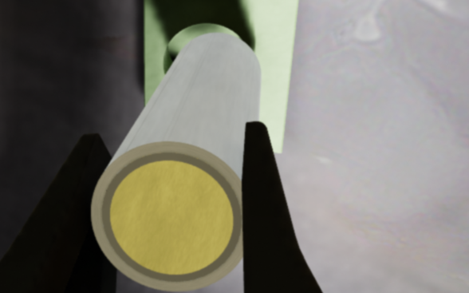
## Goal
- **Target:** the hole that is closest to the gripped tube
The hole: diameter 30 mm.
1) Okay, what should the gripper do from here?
Swing the gripped tube's tail end 3° right and 11° to the far side, pivoting on its leading end. Shift the gripped tube 3.6 mm left and 1.1 mm to the far side. Then guide it straight in.

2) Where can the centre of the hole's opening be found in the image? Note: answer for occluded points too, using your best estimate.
[207, 65]

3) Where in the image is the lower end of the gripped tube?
[216, 76]

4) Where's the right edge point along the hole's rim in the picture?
[251, 69]

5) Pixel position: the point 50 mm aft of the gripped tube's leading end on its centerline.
[202, 121]

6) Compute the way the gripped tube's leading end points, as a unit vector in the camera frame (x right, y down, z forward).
[0.12, -0.30, 0.95]

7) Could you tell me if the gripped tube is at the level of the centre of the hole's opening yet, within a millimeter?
no

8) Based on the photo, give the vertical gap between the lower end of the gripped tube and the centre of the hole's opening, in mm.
10.9 mm

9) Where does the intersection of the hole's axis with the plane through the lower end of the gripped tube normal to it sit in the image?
[205, 78]

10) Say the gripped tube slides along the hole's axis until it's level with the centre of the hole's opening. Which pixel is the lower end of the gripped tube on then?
[217, 63]

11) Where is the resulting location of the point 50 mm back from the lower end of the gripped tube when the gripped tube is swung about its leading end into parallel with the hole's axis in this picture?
[209, 156]
